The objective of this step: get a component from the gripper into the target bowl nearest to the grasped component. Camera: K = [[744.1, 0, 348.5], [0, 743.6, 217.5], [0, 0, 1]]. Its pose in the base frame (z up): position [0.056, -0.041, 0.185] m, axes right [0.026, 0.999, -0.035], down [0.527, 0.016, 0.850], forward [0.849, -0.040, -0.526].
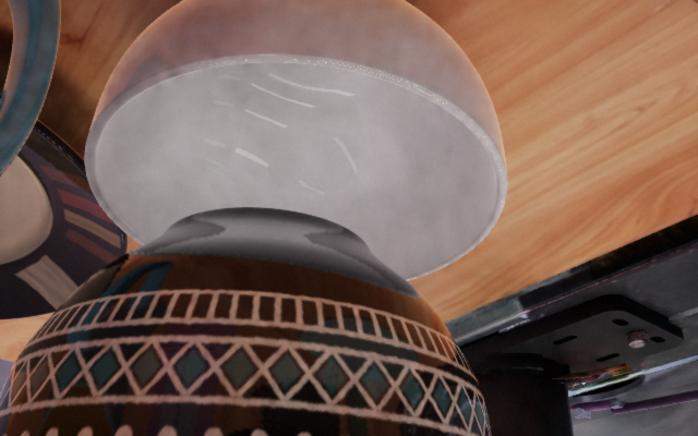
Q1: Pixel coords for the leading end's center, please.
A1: (267, 251)
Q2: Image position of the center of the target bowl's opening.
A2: (297, 202)
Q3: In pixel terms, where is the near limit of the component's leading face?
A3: (270, 205)
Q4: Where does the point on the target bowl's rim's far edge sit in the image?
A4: (286, 289)
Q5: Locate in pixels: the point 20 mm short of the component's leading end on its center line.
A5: (261, 326)
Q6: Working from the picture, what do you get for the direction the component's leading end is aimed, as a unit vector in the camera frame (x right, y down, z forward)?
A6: [0.04, -0.90, 0.43]
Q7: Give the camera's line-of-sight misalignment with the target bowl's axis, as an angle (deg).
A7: 57
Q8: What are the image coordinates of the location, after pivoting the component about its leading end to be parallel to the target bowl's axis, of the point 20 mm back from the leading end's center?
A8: (260, 323)
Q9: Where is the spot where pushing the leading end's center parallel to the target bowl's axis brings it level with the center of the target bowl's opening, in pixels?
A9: (275, 181)
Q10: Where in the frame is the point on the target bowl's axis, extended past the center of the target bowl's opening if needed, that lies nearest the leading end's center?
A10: (291, 270)
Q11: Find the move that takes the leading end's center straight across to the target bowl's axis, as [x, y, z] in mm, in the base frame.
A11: [10.4, 5.2, 0.0]
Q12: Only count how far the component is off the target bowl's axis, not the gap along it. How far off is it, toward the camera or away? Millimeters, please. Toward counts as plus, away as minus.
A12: +10 mm
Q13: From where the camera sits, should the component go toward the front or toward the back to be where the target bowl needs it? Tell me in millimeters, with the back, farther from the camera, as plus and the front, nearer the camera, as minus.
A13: +10 mm
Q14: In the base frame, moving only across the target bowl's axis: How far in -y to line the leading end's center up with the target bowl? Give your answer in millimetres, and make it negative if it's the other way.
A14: -5
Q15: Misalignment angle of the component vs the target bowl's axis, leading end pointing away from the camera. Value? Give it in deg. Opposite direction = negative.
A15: -6
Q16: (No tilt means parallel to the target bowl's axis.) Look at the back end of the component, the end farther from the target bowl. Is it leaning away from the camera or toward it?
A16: Away
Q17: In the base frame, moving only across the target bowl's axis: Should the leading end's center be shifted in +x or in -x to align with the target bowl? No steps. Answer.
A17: +x
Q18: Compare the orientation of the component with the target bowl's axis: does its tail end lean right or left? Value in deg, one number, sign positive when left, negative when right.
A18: -1
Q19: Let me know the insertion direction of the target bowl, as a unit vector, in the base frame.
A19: [0.00, 0.00, -1.00]
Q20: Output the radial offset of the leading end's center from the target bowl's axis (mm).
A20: 12
